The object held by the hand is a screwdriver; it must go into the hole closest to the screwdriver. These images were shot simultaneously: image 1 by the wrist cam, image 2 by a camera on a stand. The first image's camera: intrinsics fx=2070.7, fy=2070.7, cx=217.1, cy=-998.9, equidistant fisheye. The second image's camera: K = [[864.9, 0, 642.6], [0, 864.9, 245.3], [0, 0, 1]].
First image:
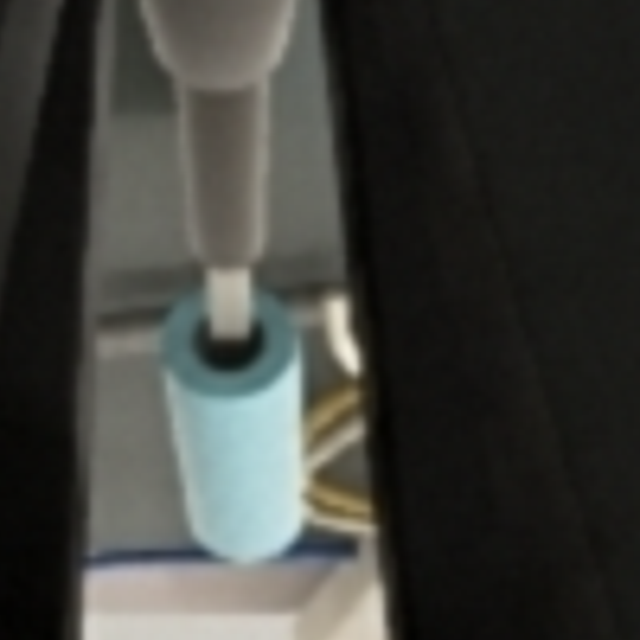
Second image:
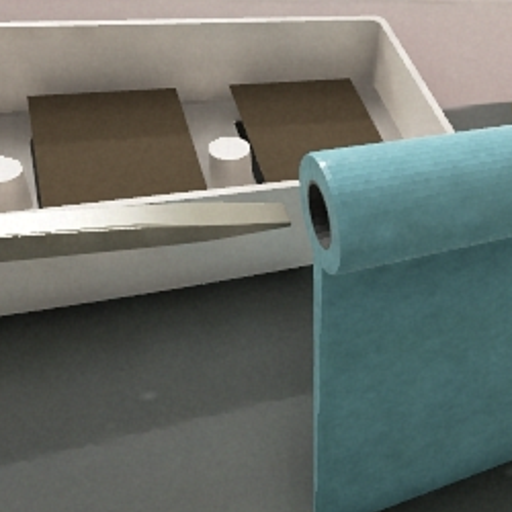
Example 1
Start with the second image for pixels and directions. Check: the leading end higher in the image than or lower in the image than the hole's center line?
Higher

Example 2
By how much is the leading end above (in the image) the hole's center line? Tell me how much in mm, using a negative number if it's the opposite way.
0.6

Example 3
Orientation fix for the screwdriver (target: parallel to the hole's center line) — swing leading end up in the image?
Yes

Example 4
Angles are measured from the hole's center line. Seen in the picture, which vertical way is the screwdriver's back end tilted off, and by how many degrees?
Up, 5°

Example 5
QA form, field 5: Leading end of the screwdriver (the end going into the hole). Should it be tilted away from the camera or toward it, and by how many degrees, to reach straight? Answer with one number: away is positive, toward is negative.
-3°

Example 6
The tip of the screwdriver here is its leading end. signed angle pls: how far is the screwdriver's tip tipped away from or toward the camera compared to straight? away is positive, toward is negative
+3°
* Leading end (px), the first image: x=230, y=334
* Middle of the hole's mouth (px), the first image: x=229, y=340
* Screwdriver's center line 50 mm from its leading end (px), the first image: x=224, y=153
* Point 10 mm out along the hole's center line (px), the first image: x=225, y=302
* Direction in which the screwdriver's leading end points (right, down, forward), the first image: [0.02, 0.81, 0.59]
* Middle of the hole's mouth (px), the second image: x=319, y=215
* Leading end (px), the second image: x=287, y=214
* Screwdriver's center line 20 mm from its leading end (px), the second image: x=62, y=233
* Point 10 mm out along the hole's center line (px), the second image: x=219, y=232
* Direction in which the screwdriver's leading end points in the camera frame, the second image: [0.78, -0.11, 0.61]
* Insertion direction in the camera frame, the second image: [0.80, -0.20, 0.56]
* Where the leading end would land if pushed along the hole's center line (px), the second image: x=318, y=209
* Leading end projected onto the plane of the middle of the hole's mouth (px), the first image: x=231, y=345

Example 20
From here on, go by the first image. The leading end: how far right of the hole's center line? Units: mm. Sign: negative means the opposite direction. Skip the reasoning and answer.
0.2

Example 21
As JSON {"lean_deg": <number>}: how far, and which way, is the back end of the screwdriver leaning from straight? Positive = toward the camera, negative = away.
{"lean_deg": 6}

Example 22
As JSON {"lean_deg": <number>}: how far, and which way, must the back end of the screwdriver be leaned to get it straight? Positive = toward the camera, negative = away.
{"lean_deg": -6}
